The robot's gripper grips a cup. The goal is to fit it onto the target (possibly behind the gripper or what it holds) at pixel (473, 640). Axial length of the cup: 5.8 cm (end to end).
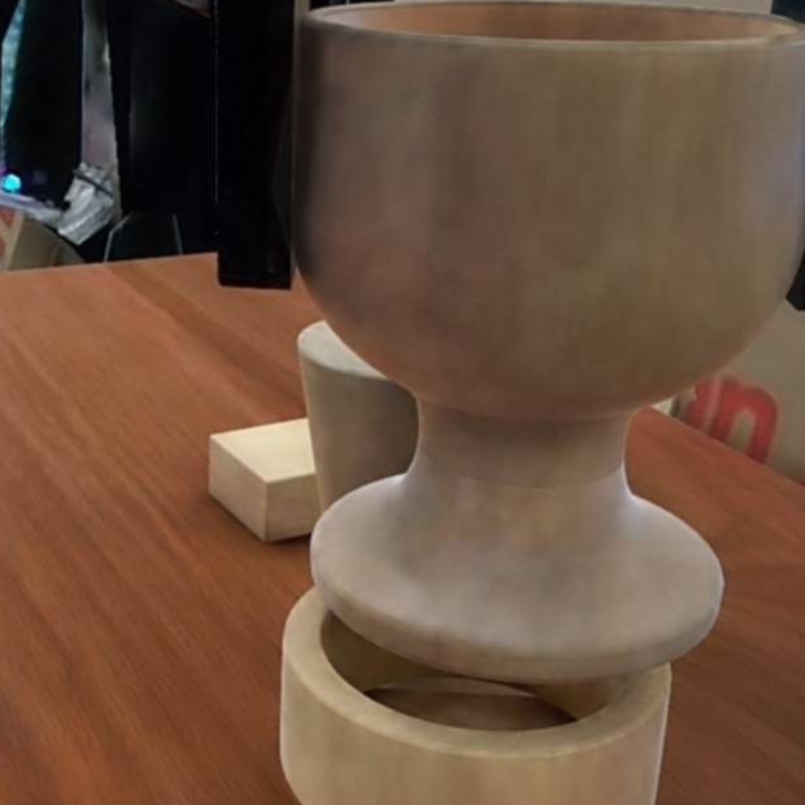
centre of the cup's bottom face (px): (509, 582)
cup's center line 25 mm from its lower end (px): (526, 355)
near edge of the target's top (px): (461, 752)
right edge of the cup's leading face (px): (716, 603)
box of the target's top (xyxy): [283, 552, 672, 755]
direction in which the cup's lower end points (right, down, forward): [-0.01, 0.95, 0.31]
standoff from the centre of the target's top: 7 mm
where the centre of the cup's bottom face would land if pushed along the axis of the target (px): (504, 642)
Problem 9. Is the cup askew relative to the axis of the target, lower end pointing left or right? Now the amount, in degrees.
right, 1 degree
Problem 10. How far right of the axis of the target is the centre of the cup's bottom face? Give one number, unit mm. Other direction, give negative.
3
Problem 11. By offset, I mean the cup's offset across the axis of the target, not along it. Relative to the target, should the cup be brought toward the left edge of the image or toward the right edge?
It should be brought toward the left edge.
